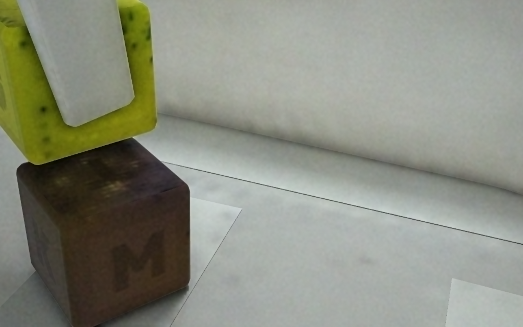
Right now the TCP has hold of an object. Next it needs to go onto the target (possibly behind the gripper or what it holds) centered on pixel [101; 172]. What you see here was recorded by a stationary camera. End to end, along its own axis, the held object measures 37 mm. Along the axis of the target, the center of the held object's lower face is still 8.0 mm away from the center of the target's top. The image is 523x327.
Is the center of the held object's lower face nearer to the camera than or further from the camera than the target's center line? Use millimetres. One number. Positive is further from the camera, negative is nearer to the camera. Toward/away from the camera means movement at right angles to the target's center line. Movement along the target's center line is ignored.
15
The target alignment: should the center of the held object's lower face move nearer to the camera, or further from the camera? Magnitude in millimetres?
Nearer, 15 mm
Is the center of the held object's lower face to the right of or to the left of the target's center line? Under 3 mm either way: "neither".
Left
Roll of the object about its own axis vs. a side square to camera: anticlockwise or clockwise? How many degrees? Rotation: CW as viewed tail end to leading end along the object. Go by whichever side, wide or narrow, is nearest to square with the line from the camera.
Anticlockwise, 18°
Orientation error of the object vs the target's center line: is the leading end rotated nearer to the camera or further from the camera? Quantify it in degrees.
Further, 1°
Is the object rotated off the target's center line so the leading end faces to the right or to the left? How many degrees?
Right, 2°
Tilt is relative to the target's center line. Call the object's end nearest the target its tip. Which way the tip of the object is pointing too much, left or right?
It points too much to the right.
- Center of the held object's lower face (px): (73, 123)
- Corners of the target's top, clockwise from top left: (14, 162), (130, 132), (190, 183), (63, 225)
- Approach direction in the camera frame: [-0.05, 0.87, 0.50]
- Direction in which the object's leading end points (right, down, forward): [-0.03, 0.85, 0.52]
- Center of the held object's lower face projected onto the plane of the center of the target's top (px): (76, 148)
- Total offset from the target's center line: 16 mm
